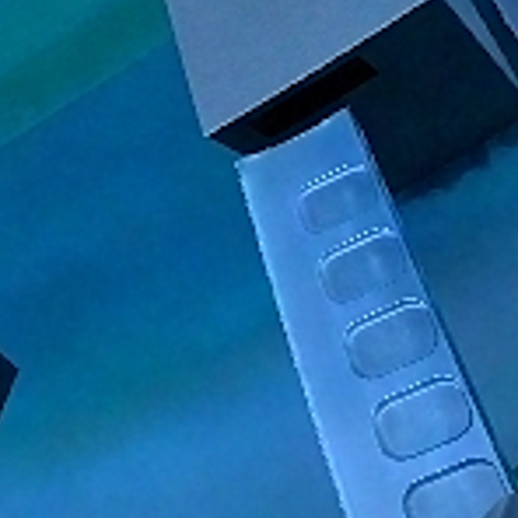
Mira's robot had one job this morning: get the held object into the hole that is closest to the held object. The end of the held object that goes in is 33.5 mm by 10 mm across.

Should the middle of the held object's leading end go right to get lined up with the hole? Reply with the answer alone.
Yes

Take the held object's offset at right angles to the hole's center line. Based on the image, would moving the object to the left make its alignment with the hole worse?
Yes

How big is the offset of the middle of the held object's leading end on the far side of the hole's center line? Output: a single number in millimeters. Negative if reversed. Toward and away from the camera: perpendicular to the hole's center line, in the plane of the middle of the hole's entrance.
0.3

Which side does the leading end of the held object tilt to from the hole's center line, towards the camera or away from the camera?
Away

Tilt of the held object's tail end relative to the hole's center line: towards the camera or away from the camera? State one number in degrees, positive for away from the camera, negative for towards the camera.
-8
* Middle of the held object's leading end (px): (297, 142)
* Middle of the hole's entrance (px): (312, 99)
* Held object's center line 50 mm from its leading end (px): (355, 302)
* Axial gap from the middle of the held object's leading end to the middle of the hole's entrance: 11.1 mm
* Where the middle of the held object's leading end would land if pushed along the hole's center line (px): (285, 109)
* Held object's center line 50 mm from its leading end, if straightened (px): (362, 310)
